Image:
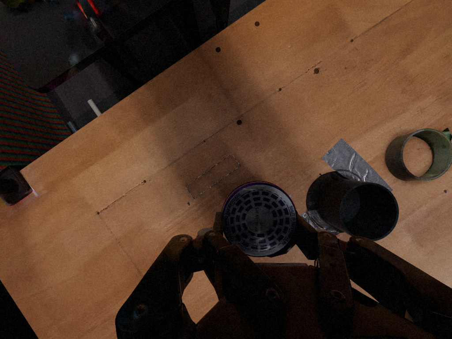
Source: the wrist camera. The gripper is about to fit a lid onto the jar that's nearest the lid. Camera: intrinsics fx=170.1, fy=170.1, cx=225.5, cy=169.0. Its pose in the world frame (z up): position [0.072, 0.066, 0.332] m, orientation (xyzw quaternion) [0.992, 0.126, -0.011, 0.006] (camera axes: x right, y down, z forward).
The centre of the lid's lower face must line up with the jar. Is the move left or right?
Right
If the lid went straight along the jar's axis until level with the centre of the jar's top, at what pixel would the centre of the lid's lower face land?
(255, 213)
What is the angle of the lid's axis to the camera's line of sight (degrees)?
22
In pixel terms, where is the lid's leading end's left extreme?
(220, 217)
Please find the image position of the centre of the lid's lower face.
(257, 217)
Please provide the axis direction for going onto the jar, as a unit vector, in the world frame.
[0.00, 0.00, -1.00]
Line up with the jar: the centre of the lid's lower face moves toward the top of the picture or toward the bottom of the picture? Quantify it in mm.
14 mm down
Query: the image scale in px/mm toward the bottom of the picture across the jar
1.0
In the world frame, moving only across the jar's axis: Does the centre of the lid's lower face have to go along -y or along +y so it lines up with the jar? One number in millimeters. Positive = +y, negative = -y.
-9
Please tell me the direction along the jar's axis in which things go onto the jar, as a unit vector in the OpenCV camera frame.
[0.02, -0.01, 1.00]
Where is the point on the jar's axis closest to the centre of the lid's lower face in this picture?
(274, 232)
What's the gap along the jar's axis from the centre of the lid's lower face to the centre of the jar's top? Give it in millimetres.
13 mm
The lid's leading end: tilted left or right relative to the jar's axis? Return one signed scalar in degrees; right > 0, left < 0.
-2
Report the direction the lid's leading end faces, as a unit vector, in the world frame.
[-0.05, 0.03, -1.00]
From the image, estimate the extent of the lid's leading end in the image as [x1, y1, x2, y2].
[221, 180, 294, 252]
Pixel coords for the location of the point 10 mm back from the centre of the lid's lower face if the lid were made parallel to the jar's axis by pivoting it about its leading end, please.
(259, 220)
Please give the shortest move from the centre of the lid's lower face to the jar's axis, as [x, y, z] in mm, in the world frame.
[18.0, -9.4, 0.0]
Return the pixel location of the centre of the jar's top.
(270, 227)
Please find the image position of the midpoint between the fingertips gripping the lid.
(254, 219)
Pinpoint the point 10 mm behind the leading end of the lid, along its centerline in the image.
(259, 220)
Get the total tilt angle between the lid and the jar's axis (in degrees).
3
